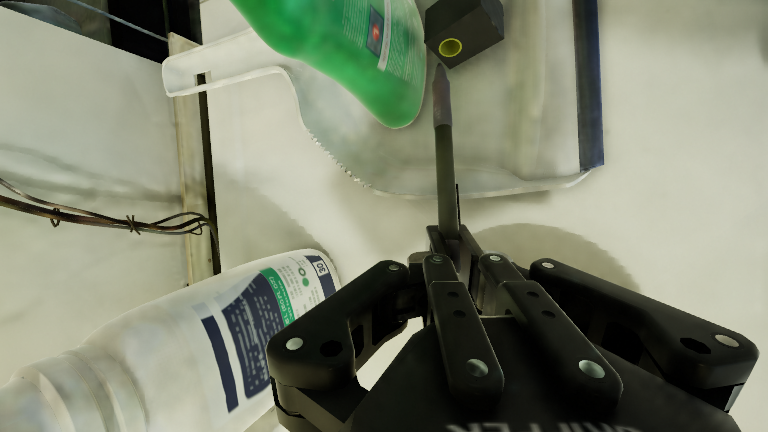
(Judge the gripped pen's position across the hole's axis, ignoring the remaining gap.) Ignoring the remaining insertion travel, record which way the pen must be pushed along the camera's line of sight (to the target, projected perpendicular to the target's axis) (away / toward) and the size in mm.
Away, 2 mm
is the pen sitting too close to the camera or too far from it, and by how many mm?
too close to the camera, 2 mm
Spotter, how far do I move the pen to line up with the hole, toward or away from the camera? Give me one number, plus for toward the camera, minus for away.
-2 mm
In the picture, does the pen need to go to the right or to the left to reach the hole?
It needs to go to the right.
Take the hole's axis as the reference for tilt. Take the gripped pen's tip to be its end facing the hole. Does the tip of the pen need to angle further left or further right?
Further right
